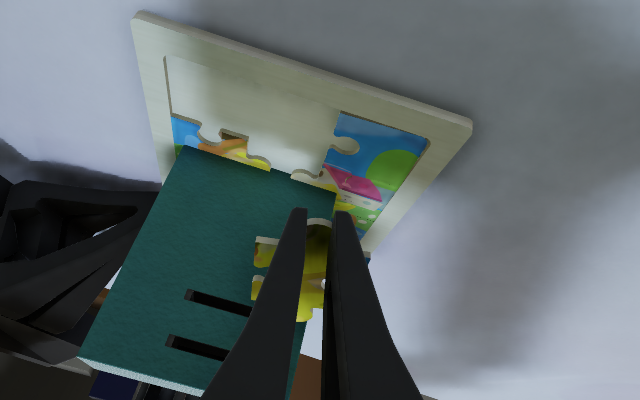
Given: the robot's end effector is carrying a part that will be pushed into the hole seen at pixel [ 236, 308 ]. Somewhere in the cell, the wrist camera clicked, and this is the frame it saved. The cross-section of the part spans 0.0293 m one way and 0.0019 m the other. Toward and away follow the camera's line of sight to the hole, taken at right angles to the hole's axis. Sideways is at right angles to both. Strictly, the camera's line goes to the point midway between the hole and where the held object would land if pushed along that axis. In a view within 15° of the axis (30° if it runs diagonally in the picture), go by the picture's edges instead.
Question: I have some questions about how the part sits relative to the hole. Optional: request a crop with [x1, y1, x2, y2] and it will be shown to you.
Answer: [160, 50, 510, 400]
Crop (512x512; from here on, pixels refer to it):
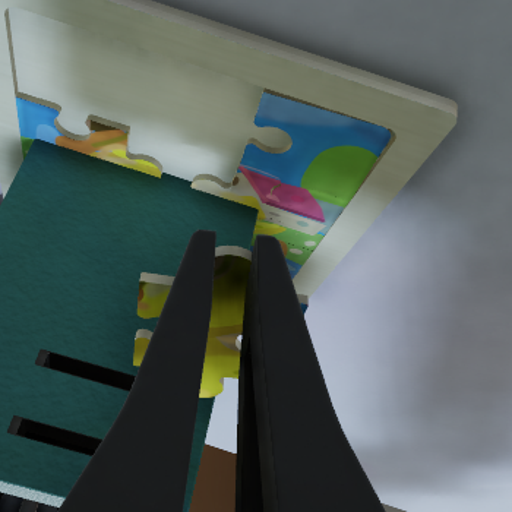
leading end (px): (198, 393)
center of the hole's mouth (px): (111, 377)
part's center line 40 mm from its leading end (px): (225, 286)
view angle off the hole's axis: 15°
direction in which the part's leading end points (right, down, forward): [-0.16, 0.66, 0.73]
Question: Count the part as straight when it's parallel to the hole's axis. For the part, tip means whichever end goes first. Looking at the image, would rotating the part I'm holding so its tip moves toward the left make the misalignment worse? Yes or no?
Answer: No
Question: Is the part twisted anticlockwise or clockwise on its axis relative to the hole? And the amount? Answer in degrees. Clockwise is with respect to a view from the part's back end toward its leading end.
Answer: anticlockwise, 7°
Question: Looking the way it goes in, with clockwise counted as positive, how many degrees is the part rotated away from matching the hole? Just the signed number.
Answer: -7
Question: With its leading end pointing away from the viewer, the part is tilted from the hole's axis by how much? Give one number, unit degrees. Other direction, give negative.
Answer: -10
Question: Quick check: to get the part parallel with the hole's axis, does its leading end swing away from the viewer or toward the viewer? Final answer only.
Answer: away
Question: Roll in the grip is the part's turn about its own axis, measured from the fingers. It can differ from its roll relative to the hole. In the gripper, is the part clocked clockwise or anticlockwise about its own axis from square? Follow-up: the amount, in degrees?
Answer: clockwise, 1°
